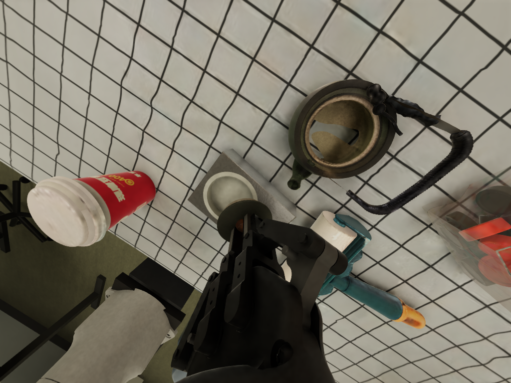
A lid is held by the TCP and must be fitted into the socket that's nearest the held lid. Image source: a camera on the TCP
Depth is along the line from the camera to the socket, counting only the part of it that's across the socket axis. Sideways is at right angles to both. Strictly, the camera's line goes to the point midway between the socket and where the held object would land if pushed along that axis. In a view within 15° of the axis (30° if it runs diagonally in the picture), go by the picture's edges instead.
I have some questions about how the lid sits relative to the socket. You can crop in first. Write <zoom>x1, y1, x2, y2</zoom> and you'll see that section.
<zoom>170, 110, 340, 280</zoom>
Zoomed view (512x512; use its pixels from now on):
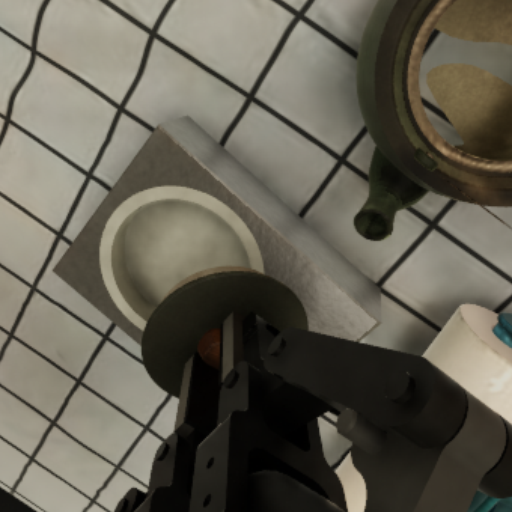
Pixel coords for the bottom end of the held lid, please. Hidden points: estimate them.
[222, 322]
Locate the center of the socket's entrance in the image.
[179, 270]
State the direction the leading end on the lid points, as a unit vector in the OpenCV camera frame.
[-0.22, -0.50, 0.84]
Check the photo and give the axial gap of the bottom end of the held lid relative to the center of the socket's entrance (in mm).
20
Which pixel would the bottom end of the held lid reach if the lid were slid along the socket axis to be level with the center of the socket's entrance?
[235, 299]
